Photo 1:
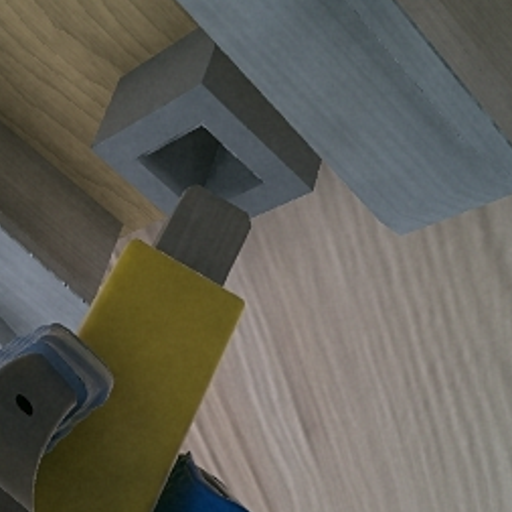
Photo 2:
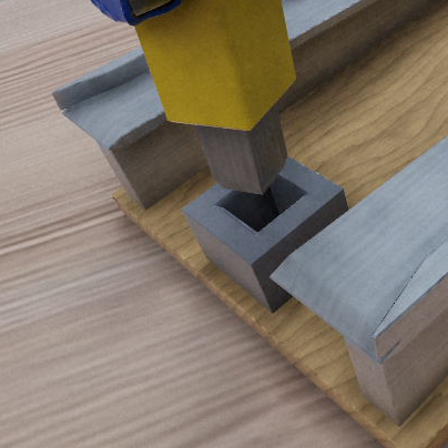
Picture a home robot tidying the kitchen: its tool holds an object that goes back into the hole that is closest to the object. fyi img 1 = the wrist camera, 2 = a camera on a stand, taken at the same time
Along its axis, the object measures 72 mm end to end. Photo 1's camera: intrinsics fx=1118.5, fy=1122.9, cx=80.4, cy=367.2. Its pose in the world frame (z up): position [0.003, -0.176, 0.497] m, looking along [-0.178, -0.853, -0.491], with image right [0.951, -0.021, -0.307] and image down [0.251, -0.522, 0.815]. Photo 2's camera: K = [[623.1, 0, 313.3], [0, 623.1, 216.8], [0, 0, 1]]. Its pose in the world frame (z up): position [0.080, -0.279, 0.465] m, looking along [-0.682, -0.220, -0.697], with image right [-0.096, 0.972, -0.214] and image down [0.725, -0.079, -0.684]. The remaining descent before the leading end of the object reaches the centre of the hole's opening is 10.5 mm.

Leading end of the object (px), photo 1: (211, 214)
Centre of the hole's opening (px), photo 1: (199, 170)
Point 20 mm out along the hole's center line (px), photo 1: (167, 260)
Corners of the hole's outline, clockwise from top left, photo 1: (139, 159), (200, 125), (260, 182), (198, 211)
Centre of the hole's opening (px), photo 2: (260, 198)
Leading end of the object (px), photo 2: (254, 178)
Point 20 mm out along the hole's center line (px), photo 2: (234, 131)
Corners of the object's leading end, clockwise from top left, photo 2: (244, 161), (287, 167), (264, 197), (220, 190)
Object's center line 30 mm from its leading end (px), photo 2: (218, 48)
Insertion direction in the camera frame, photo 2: [0.21, 0.68, 0.70]
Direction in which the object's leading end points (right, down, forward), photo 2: [0.16, 0.76, 0.63]
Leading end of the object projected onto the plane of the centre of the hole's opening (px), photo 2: (267, 212)
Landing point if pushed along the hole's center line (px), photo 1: (227, 167)

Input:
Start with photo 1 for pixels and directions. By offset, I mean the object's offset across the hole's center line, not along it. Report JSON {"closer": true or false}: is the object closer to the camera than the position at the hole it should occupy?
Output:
{"closer": true}

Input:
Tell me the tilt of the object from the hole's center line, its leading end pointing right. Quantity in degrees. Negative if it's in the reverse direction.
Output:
7

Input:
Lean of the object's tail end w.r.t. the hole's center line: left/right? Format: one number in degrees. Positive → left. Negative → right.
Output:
7

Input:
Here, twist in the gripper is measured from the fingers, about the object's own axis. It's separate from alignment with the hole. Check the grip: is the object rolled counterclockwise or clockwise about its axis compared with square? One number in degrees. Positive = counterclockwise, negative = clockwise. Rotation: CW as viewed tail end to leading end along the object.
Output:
22

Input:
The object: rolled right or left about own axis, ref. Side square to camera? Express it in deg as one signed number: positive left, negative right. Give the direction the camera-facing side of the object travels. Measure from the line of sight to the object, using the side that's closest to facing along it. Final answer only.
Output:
-5

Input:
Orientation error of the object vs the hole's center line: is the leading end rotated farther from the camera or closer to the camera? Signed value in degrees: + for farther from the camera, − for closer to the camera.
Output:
2

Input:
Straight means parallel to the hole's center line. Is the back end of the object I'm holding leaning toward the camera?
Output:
Yes.

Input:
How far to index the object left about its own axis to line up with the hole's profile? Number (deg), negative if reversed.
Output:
-24

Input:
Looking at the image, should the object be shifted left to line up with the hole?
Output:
Yes

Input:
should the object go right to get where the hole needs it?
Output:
no
